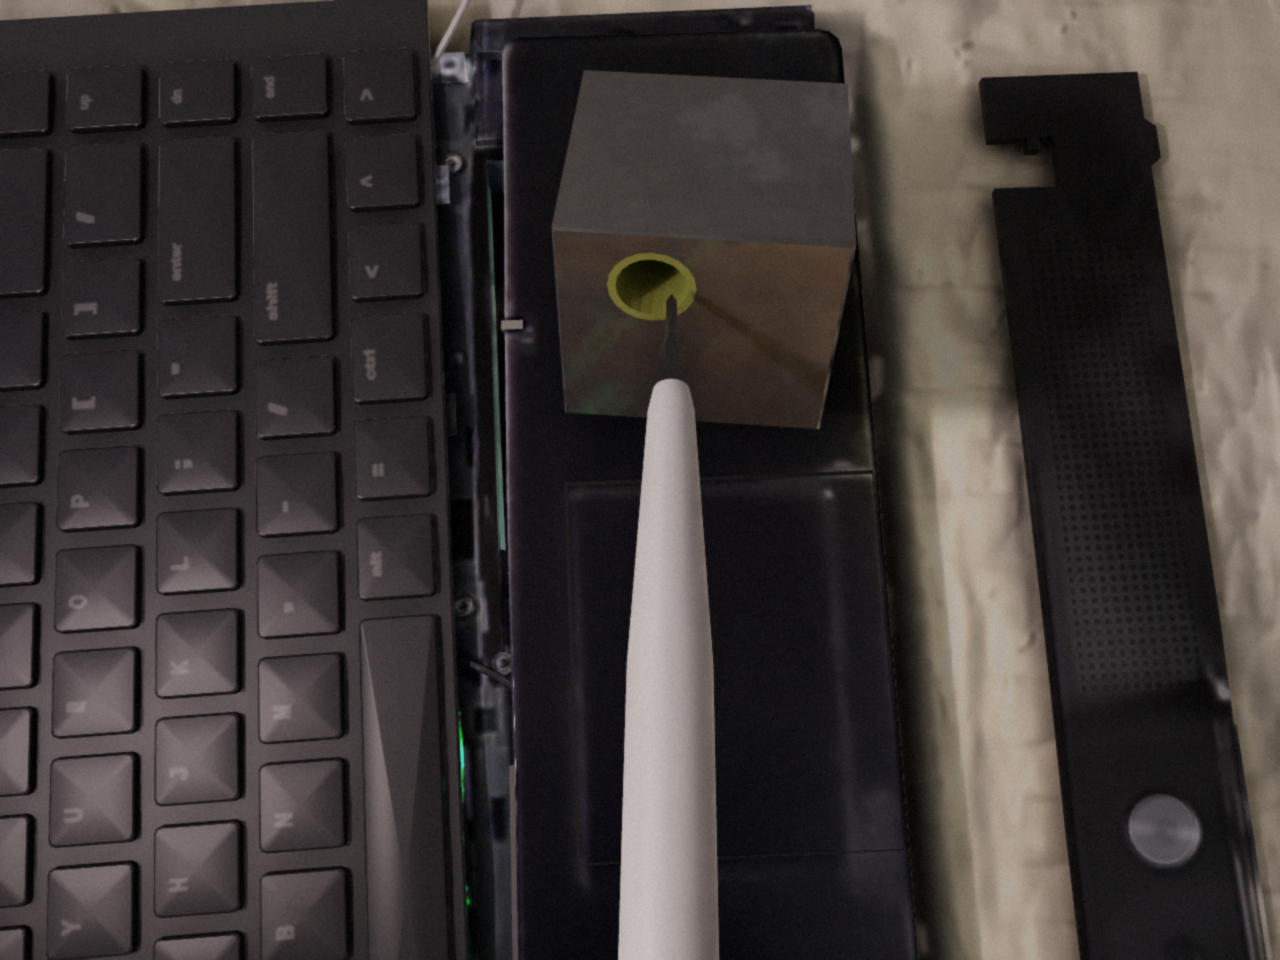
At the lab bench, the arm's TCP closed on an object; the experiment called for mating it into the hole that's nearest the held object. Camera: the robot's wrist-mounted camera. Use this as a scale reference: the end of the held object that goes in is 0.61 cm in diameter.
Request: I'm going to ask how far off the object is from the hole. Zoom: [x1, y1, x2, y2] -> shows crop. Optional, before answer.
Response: [570, 220, 800, 450]
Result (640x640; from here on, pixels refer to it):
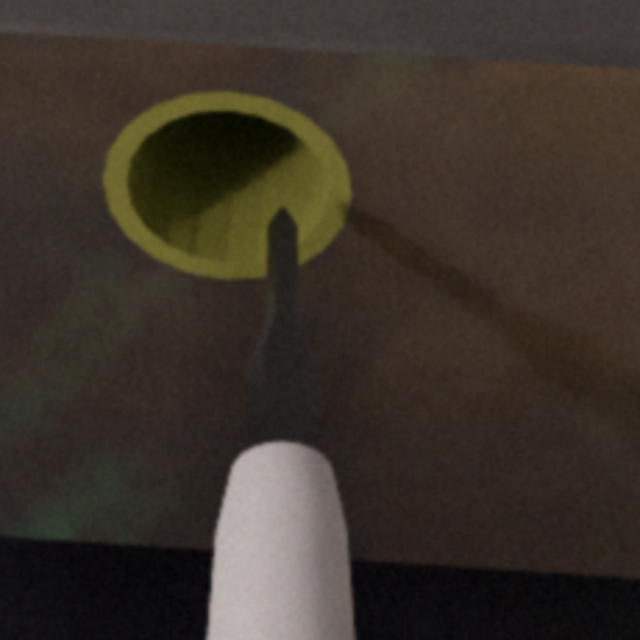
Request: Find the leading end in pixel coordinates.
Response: (283, 204)
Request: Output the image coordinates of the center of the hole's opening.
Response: (227, 188)
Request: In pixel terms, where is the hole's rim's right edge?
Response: (327, 199)
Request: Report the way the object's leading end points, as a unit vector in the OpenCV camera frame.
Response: [0.02, -0.81, 0.58]
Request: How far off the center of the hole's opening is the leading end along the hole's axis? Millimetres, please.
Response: 2.8 mm
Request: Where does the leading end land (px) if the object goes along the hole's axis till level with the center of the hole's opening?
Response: (286, 169)
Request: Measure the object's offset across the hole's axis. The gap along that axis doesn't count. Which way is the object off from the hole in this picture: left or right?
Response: right
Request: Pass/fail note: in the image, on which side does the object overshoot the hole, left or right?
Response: Right
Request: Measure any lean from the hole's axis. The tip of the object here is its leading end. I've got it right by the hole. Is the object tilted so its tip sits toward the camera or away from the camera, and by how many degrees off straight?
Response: Tip toward the camera, 2°
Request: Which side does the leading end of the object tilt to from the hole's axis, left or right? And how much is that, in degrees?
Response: 4 deg left
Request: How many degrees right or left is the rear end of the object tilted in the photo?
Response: 4° right.
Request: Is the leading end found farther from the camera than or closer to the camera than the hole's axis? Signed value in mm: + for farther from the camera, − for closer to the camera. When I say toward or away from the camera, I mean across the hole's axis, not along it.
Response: -1.8
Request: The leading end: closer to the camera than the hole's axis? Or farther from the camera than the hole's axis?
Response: closer
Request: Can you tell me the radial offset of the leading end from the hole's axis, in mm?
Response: 3.6
